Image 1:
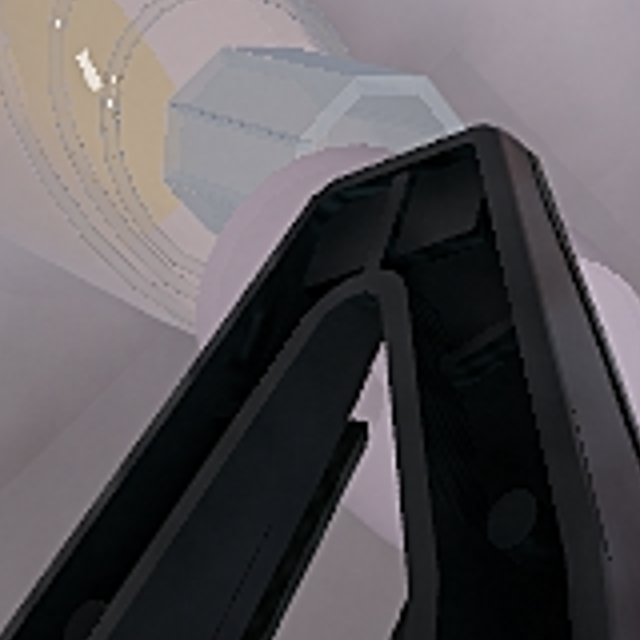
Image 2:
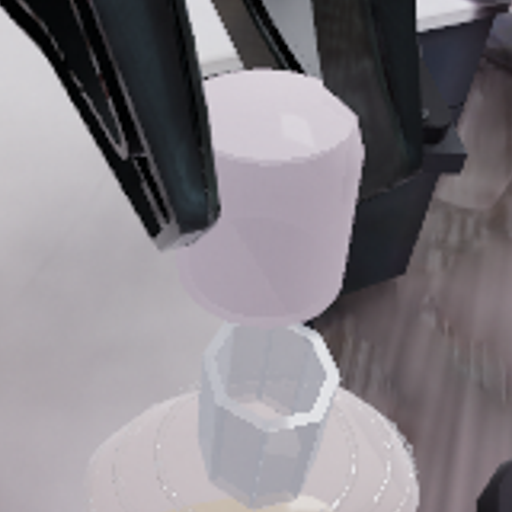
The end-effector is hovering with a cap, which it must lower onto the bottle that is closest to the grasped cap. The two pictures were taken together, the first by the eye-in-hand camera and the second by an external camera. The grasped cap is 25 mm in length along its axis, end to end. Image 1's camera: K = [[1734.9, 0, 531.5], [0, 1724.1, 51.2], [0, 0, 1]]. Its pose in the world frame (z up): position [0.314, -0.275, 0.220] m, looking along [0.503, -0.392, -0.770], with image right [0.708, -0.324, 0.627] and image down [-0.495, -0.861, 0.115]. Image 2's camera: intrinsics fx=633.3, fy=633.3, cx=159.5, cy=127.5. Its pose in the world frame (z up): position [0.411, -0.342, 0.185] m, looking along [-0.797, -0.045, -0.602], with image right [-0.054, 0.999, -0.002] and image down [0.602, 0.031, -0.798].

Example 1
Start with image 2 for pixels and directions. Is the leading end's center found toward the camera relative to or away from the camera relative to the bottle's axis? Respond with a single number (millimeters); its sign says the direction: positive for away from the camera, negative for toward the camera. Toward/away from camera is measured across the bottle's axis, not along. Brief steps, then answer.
Image 2: leading end at (258, 262), bottle at (270, 366)
Image 1: leading end at (337, 292), bottle at (383, 179)
Let g be the gap along the axis, d the offset away from image 2's camera, and s the offset to the right in image 2
s ≈ -3.4 mm
In image 2 it looks 11.9 mm out along the axis: 0.55 g + 0.83 d + 0.03 s = 11.9
In image 1 it looks -0.7 mm out along the axis: 0.59 g - 0.66 d - 0.46 s = -0.7
Solving: g = 7.1 mm, d = 9.8 mm
Answer: 9.8
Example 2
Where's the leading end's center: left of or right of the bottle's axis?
Left
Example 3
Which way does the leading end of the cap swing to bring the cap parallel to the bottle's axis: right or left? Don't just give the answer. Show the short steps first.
Leading end at (258, 262)
20 mm back along its center line: (264, 132)
If it were straight, that would be at (275, 141)
The difference has a component of 12.1 px left
At about 9.14 px/mm, that's 12.1 / 9.14 = 1.3 mm
Its back end leans asin(1.3 / 20) = 4° that way, so its leading end points right
Answer: Left
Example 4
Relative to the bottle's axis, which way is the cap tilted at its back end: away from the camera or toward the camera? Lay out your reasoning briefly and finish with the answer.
If it were straight, the cap would be seen about 42° from end-on
It's seen about 46° from end-on
Its back end leans 46 - 42 = 4° away from the camera, so its leading end points toward the camera
Answer: Away
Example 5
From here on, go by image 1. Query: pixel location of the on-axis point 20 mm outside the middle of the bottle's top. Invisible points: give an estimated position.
(554, 231)
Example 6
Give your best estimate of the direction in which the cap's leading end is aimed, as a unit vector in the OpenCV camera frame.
[-0.58, -0.20, 0.79]
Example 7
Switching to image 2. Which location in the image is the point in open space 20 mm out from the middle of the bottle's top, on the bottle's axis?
(290, 256)
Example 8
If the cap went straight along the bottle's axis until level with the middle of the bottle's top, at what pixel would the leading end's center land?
(253, 297)
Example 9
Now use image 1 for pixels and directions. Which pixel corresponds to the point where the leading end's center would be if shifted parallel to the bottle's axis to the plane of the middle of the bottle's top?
(283, 270)
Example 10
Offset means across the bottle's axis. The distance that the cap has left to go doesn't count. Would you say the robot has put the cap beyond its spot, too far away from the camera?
No
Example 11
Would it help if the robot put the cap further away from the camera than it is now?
Yes
